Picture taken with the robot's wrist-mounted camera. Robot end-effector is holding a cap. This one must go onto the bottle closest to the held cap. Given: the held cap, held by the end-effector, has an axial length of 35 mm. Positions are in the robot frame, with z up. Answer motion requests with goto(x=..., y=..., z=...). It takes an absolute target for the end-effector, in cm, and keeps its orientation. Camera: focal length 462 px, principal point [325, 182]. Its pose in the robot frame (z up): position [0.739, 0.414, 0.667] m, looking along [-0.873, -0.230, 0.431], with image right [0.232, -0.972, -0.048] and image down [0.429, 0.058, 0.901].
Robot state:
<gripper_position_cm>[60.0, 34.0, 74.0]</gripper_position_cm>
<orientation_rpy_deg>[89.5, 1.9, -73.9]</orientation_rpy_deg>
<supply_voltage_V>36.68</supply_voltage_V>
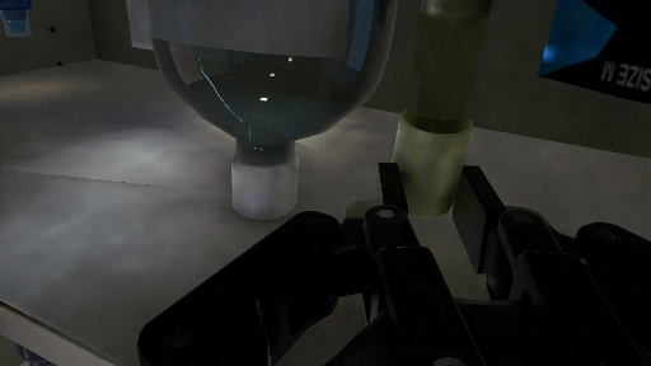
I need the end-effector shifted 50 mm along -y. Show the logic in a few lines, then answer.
Now at [60.0, 34.0, 74.0]
Move by [0.0, -5.0, 0.0]
x: 60.0 + 0.0 = 60.0
y: 34.0 - 5.0 = 29.0
z: 74.0 + 0.0 = 74.0
Final answer: goto(x=60.0, y=29.0, z=74.0)
